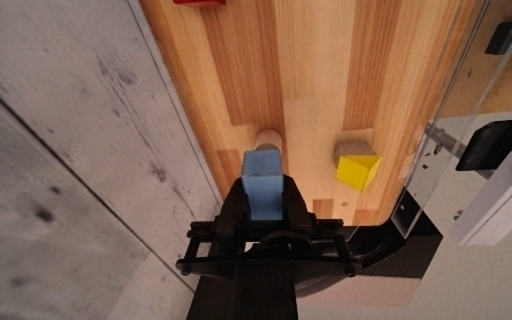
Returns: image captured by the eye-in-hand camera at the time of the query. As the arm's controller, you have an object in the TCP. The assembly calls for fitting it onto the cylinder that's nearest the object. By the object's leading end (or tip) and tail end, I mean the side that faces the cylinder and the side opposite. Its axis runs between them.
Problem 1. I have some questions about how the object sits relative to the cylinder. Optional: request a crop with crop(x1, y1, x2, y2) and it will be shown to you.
crop(190, 120, 290, 220)
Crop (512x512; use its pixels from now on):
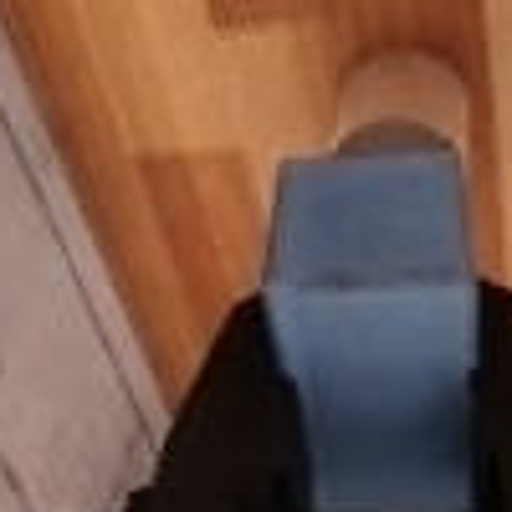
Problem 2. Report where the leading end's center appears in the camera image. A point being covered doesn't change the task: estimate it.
(382, 293)
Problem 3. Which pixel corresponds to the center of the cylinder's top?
(397, 179)
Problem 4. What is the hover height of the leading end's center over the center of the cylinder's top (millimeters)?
34.7
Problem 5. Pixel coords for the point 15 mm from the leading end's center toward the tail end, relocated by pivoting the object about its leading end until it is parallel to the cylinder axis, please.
(375, 356)
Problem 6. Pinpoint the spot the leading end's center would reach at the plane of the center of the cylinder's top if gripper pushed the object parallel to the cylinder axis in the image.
(396, 178)
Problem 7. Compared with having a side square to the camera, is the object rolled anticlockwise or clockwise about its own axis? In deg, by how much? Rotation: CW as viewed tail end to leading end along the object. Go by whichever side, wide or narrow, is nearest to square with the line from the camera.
4° anticlockwise
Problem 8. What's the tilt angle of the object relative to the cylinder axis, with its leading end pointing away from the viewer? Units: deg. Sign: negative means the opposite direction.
-2
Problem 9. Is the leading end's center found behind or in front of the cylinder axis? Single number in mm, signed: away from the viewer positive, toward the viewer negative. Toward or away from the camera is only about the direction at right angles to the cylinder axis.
-0.1
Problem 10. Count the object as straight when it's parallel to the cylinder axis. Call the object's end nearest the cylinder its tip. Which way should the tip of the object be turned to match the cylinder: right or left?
Right
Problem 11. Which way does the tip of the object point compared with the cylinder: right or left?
Left
